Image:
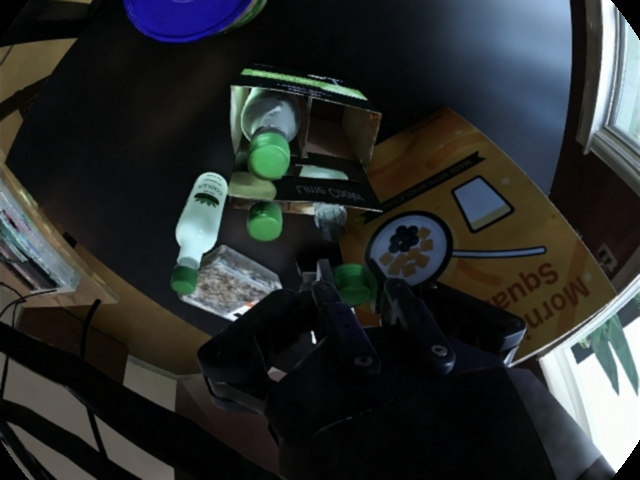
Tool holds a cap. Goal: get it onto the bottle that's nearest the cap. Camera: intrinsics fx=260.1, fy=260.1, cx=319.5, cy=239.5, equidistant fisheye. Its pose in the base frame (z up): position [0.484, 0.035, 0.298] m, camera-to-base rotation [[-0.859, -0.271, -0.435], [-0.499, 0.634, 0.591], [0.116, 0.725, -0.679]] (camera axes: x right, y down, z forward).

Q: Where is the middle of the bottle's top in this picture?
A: (333, 232)

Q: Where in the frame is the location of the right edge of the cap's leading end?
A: (366, 271)

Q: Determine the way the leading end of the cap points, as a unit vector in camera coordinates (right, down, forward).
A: [-0.08, -0.67, 0.74]

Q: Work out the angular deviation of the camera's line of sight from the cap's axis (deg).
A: 51.1

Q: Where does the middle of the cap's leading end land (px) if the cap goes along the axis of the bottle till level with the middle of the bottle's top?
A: (338, 234)

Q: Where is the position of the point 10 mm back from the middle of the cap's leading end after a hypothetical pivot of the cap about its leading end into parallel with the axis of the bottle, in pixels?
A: (350, 288)

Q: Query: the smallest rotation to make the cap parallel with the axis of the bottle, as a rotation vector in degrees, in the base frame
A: [-3, -4, 0]

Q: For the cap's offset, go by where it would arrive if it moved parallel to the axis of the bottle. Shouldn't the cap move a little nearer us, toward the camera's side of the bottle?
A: Yes

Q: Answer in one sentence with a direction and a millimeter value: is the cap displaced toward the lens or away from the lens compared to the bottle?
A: It is displaced 3.2 mm away from the lens.

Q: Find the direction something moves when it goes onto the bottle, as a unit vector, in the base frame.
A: [0.00, 0.00, -1.00]

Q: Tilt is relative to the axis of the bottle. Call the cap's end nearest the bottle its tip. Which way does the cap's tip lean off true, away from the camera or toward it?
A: Away

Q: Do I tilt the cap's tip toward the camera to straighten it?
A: Yes.

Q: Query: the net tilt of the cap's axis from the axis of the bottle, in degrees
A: 5.1
